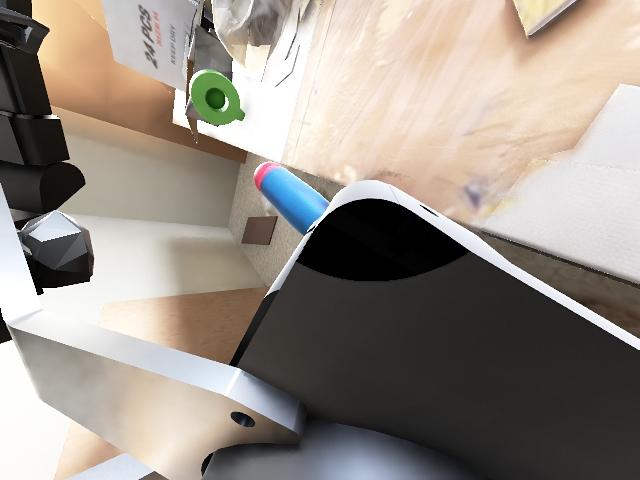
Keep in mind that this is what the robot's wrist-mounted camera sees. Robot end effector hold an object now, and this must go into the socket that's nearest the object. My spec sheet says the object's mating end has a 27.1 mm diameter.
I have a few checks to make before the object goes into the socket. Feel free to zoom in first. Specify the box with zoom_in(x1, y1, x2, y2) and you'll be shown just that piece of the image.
zoom_in(160, 20, 400, 260)
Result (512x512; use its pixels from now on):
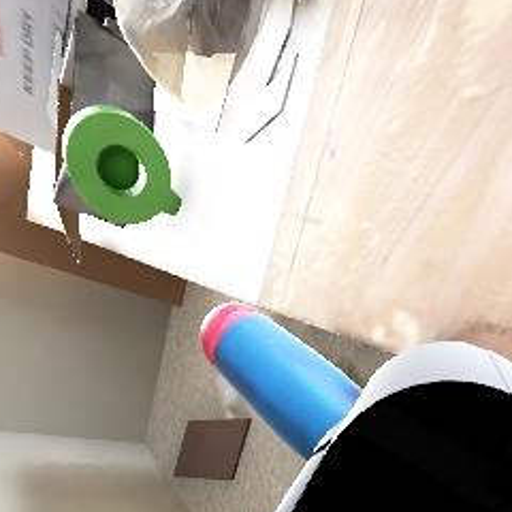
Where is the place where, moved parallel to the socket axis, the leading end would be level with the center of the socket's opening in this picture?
[115, 168]
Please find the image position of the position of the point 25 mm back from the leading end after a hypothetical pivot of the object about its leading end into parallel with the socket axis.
[246, 362]
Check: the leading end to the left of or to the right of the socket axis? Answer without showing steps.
Left
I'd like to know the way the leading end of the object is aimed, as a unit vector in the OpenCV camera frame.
[-0.67, -0.63, 0.39]
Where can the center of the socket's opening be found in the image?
[121, 172]
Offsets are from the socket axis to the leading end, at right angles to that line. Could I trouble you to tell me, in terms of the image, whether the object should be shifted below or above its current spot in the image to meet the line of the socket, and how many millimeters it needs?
Below, 2.4 mm
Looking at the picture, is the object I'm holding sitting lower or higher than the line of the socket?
higher
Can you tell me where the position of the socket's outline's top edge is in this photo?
[113, 144]
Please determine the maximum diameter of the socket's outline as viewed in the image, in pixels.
57
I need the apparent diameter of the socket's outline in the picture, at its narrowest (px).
44
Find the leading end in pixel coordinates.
[224, 328]
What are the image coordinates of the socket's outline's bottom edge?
[129, 197]
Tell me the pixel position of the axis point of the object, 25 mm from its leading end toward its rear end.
[264, 364]
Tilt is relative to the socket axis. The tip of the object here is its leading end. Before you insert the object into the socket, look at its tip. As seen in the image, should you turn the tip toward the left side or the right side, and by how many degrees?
The right side, 14 degrees
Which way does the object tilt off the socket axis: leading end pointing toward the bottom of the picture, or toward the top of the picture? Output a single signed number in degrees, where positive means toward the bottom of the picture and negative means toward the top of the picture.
-8
